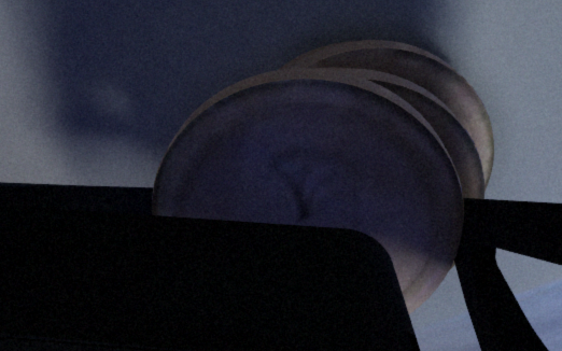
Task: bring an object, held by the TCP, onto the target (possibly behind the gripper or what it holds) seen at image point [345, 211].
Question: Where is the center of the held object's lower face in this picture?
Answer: (305,207)
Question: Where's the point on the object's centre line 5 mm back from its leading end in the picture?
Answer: (304,218)
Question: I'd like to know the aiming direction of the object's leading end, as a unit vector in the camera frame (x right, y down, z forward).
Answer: [0.07, -0.36, 0.93]
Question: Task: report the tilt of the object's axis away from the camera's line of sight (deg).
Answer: 32.4°
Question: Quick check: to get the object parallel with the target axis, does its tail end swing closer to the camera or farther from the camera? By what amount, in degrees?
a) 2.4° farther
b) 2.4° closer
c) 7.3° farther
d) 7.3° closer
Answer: a
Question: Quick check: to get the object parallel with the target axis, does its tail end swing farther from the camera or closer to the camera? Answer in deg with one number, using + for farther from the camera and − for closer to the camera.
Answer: +2.4
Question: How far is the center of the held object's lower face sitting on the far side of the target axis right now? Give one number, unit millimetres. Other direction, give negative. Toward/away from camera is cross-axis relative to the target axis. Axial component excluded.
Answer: -6.4
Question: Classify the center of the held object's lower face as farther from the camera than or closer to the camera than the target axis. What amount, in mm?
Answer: closer, 6.4 mm
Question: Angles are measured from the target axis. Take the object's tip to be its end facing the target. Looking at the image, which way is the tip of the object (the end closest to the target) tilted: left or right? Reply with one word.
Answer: right
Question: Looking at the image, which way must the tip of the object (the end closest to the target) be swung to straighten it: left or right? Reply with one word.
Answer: left
